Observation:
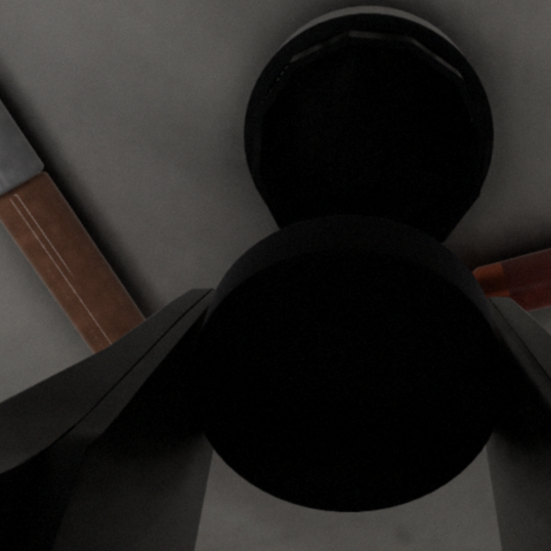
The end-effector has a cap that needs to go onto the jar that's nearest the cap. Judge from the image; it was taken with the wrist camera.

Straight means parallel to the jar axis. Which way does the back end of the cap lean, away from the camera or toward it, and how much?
Away from the camera, 6 degrees.
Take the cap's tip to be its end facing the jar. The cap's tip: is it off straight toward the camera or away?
Toward, by 6°.
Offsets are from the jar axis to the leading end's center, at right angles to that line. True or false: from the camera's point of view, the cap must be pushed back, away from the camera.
False
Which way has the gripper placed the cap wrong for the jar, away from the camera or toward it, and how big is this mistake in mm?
Away from the camera, 28 mm.
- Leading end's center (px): (350, 344)
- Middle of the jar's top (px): (369, 156)
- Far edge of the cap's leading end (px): (346, 460)
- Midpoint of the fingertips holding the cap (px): (351, 285)
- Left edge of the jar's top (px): (249, 152)
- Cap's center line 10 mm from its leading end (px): (348, 381)
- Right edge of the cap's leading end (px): (493, 348)
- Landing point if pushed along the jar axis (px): (352, 302)
